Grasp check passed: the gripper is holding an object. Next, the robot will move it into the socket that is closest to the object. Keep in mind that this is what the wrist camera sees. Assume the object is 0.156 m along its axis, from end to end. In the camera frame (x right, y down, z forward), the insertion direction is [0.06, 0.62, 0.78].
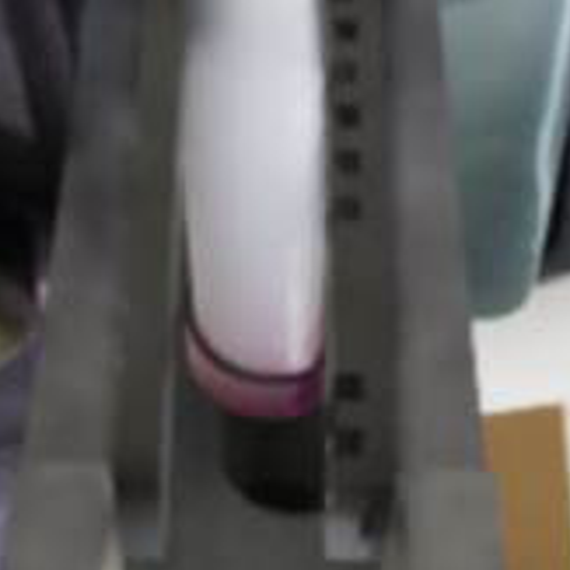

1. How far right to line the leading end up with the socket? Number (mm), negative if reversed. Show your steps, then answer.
Leading end at (257, 360), socket at (284, 446)
Gap along the axis ≈ 14.2 mm
Pushed straight in, it lands at (263, 434)
Its miss has a component of 20.4 px left
Scale that way ≈ 9.15 px/mm
Offset = 20.4 / 9.15 = 2.2 mm
Final answer: 2.2
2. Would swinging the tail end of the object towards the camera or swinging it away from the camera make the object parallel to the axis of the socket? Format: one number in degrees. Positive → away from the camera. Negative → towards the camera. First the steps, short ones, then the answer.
If it were straight, the object would be seen about 35° from end-on
It's seen about 36° from end-on
Its tail end leans 36 - 35 = 1° away from the camera, so its leading end points towards the camera
Final answer: -1
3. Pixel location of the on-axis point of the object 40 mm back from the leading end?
(267, 89)
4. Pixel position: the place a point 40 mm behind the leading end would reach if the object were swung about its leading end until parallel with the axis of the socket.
(238, 95)
